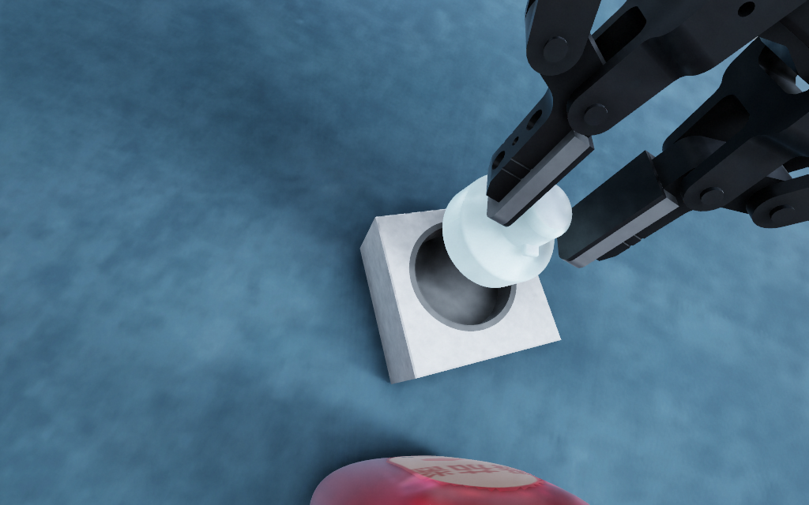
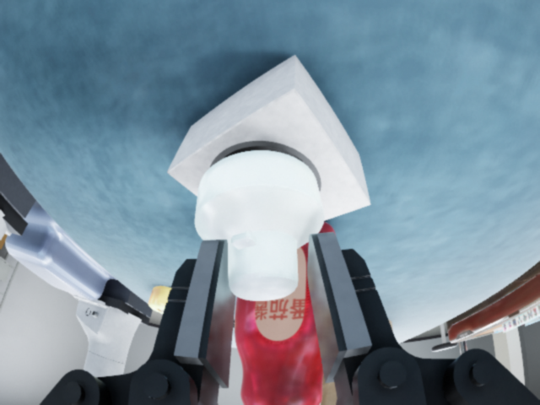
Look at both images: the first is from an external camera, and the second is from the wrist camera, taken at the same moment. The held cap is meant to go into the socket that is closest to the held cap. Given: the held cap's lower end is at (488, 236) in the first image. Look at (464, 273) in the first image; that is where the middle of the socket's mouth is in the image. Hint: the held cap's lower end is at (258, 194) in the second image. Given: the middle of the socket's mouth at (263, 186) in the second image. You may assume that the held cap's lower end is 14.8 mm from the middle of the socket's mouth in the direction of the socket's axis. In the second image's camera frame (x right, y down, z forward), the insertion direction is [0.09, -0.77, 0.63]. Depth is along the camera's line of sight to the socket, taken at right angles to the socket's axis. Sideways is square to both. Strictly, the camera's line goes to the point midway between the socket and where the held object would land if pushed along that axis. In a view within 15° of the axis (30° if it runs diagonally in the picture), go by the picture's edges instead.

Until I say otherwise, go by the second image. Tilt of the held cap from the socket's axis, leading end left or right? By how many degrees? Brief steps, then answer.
Leading end at (258, 194)
30 mm back along its center line: (263, 274)
If it were straight, that would be at (246, 272)
The difference has a component of 16.8 px right
At about 3.47 px/mm, that's 16.8 / 3.47 = 4.8 mm
Its back end leans asin(4.8 / 30) = 9° that way, so its leading end points left
So: left, 9°

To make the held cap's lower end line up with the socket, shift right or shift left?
right

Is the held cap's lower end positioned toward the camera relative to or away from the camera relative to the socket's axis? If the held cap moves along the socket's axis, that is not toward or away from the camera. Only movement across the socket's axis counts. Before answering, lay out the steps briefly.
The second image: leading end at (258, 194), socket at (263, 186)
The first image: leading end at (488, 236), socket at (464, 273)
Let g be the gap along the axis, d the offset away from the second image's camera, and s the offset to the right in the second image
s ≈ -1.8 mm
In the second image it looks 2.8 mm out along the axis: 0.74 g + 0.68 d + 0.01 s = 2.8
In the first image it looks 16.3 mm out along the axis: 0.51 g - 0.79 d + 0.34 s = 16.3
Solving: g = 14.7 mm, d = -11.9 mm
So: toward
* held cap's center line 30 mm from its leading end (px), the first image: (539, 211)
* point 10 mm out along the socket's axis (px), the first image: (474, 265)
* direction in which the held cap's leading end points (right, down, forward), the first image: [-0.39, 0.23, 0.89]
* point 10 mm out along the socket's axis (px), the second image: (261, 204)
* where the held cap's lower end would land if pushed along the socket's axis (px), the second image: (262, 165)
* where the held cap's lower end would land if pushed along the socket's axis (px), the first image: (472, 249)

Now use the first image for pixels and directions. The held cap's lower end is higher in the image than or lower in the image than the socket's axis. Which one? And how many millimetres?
higher, 5.9 mm

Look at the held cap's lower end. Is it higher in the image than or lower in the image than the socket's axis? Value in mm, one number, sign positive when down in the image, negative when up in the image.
-5.9
